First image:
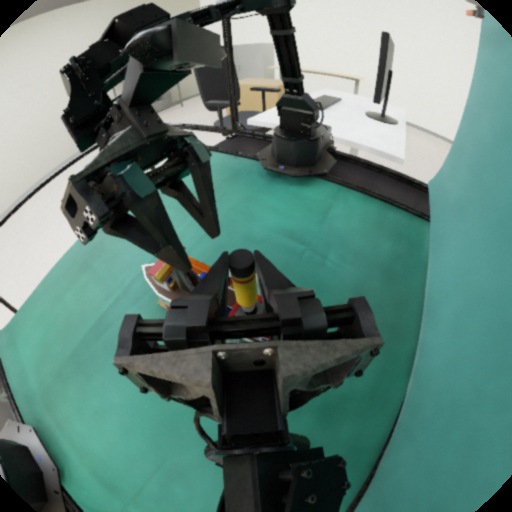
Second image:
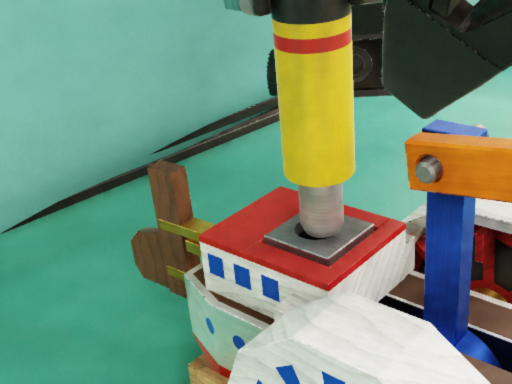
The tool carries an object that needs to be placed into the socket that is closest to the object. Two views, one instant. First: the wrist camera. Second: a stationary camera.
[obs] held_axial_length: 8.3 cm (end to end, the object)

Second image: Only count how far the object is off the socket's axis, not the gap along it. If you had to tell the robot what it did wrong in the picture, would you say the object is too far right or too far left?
I'd say it's too far right.
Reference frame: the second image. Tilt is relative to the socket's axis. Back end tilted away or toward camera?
toward
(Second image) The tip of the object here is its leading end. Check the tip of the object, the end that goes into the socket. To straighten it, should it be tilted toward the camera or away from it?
Toward the camera
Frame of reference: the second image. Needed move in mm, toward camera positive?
-2.4 mm
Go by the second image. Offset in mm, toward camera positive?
2.4 mm
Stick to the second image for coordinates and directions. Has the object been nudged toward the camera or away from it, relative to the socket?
Toward it
